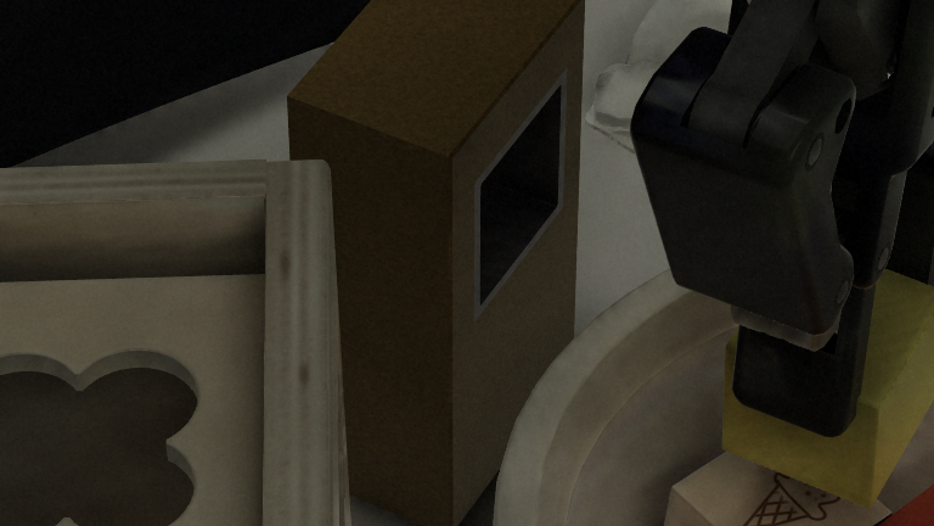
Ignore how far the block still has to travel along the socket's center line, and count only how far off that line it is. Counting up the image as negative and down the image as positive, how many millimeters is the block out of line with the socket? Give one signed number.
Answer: +10 mm
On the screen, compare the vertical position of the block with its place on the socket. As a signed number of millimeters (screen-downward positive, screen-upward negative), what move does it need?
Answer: -10 mm
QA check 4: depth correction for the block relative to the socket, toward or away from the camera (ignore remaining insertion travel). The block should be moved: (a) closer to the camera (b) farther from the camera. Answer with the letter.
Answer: b
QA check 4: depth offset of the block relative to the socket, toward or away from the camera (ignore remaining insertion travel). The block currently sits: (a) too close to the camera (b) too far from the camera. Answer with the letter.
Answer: a
